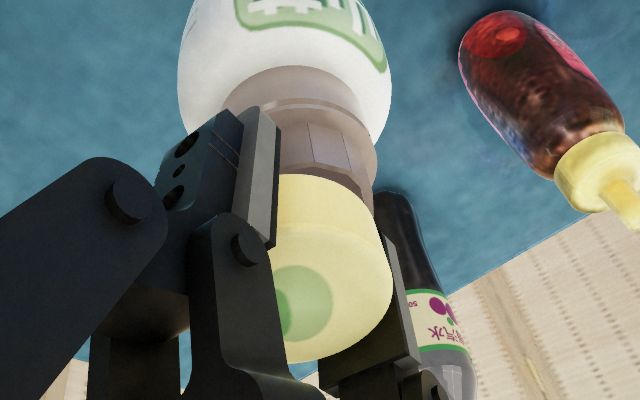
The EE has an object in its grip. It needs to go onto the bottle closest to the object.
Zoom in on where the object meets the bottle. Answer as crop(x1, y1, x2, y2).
crop(110, 0, 460, 350)
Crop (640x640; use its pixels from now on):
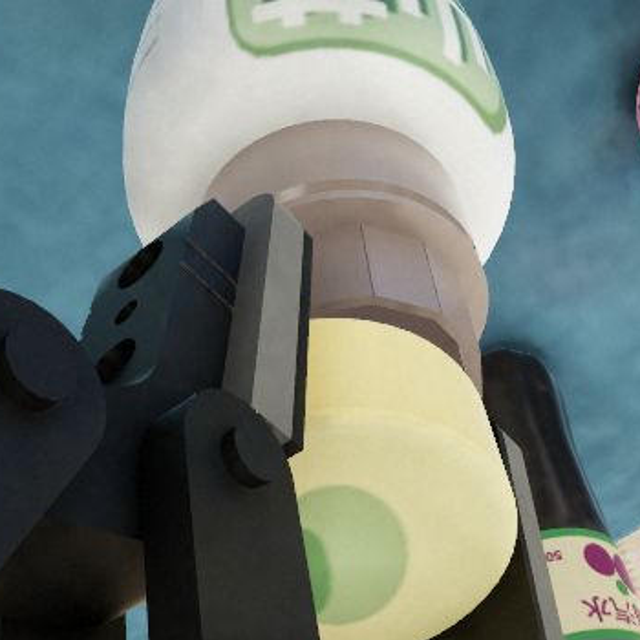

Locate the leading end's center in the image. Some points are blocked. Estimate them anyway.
(325, 447)

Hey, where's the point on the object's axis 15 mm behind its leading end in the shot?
(335, 539)

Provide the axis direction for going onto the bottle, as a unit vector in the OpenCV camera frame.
[-0.13, -0.70, 0.70]

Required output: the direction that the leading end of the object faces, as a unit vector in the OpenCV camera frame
[-0.13, -0.61, 0.79]

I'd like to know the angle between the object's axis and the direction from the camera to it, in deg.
42.7°

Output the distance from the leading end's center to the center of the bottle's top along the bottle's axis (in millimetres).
8.0 mm

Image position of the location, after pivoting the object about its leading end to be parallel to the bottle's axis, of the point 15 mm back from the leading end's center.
(336, 549)

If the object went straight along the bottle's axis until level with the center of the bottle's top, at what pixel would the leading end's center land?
(320, 400)

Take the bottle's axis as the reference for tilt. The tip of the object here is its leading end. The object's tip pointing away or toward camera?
away

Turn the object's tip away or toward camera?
toward

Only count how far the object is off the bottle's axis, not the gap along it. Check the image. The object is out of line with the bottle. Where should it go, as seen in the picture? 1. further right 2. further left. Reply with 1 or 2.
1

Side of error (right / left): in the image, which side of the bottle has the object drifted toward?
Left
